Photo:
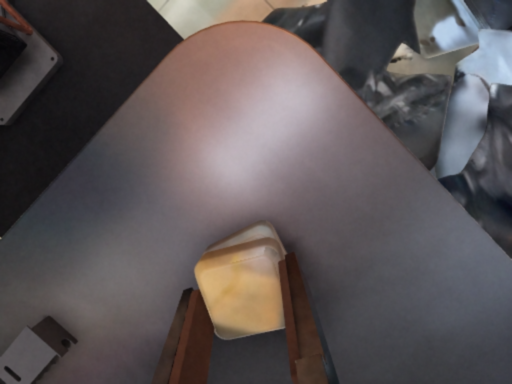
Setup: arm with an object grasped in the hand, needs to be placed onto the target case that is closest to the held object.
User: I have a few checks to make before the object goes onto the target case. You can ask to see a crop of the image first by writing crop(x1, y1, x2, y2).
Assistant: crop(140, 210, 310, 380)
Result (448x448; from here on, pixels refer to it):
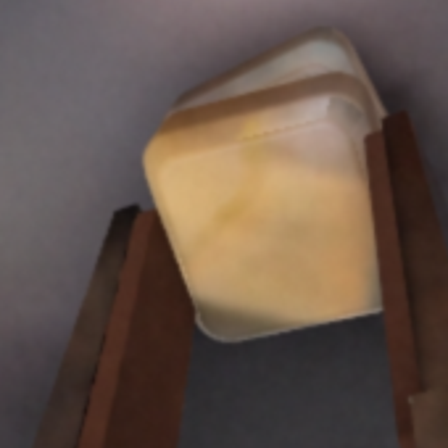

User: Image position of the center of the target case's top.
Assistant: (286, 177)

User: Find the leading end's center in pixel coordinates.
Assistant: (286, 191)

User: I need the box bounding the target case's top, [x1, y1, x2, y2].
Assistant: [156, 50, 418, 299]

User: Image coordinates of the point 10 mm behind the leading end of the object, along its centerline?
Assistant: (278, 221)

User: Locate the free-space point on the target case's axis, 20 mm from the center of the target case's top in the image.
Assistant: (271, 237)

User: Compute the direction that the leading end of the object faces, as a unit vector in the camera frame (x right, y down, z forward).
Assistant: [0.10, -0.16, 0.98]

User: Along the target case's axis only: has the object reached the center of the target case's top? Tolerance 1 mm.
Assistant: yes

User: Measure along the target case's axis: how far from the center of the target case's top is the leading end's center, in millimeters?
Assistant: 1 mm

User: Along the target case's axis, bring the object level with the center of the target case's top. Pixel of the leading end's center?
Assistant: (287, 188)

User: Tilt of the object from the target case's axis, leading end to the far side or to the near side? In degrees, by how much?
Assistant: near side, 2 deg

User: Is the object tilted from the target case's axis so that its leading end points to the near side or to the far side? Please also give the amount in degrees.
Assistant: near side, 2 deg

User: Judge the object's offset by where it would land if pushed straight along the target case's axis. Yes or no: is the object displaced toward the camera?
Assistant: No

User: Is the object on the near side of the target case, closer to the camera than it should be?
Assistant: No

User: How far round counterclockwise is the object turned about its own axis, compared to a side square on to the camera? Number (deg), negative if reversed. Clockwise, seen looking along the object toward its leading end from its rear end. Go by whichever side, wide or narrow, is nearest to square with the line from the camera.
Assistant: +31

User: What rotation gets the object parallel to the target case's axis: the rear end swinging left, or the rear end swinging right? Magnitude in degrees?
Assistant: 0 deg

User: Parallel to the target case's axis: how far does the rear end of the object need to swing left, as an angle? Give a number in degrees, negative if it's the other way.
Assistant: 0

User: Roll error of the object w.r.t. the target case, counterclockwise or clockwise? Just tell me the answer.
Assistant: clockwise

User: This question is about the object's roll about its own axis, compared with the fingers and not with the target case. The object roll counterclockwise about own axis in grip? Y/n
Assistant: no

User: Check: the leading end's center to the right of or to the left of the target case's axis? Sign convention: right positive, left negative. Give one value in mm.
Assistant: 0

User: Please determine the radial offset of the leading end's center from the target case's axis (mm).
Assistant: 2 mm
